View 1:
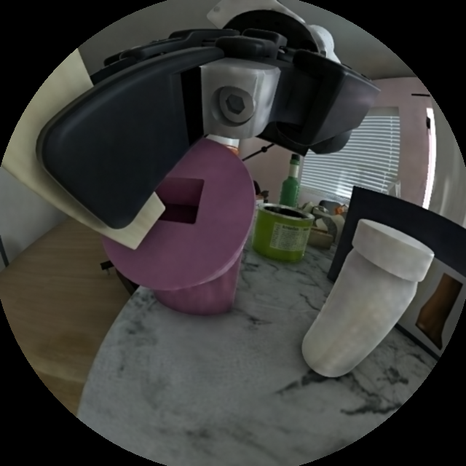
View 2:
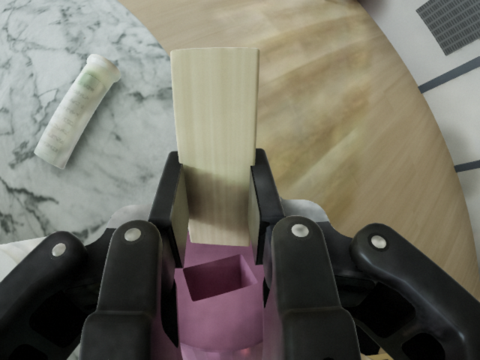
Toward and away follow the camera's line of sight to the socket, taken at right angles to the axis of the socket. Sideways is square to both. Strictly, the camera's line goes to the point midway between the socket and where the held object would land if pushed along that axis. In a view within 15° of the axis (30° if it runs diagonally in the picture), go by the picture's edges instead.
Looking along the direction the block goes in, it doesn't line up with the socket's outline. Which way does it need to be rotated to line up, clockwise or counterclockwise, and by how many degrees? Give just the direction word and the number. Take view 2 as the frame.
counterclockwise 25
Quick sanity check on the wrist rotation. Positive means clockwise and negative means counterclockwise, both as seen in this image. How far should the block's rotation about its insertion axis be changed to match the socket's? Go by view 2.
-25°
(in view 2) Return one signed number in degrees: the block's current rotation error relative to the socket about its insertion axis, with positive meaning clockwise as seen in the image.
25
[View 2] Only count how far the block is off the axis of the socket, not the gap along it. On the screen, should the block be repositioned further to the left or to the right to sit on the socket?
It should be repositioned further to the left.
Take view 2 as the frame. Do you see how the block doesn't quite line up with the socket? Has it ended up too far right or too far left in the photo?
It's ended up too far right.
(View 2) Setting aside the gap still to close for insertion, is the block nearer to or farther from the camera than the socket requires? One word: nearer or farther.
farther
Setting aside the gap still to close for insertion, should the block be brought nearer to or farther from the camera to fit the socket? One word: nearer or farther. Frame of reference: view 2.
nearer
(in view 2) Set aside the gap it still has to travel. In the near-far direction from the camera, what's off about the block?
It's too far from the camera.
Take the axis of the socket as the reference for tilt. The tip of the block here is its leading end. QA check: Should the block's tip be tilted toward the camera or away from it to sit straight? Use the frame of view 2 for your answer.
The tip should be tilted 4° toward the camera.
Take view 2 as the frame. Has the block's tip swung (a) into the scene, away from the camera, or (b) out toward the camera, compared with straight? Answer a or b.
a
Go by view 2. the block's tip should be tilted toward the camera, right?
yes
